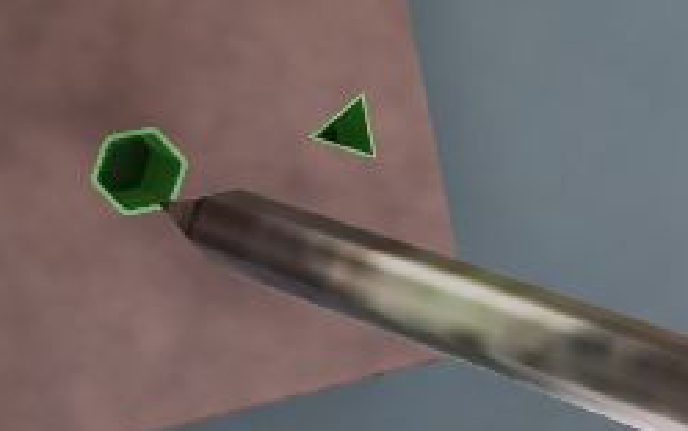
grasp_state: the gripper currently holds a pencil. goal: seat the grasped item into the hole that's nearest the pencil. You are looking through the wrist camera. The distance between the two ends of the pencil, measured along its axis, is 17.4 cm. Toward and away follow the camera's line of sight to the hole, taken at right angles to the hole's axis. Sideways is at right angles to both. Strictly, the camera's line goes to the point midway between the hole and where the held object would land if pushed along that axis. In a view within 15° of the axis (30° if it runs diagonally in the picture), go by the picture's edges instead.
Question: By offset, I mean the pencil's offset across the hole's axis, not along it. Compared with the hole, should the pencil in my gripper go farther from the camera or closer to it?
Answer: It should go closer to the camera.
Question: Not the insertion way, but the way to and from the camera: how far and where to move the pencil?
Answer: 2 mm closer to the camera
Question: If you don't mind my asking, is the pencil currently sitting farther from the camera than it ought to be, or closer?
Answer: farther
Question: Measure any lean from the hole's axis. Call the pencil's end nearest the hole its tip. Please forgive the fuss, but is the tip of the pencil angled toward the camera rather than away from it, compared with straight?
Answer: Yes
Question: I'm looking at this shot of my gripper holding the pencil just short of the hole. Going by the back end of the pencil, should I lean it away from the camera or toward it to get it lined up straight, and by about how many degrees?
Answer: Toward the camera, 7.1°
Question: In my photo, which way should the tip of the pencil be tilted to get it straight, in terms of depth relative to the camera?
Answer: Away from the camera
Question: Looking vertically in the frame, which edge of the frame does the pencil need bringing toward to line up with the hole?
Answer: The top edge
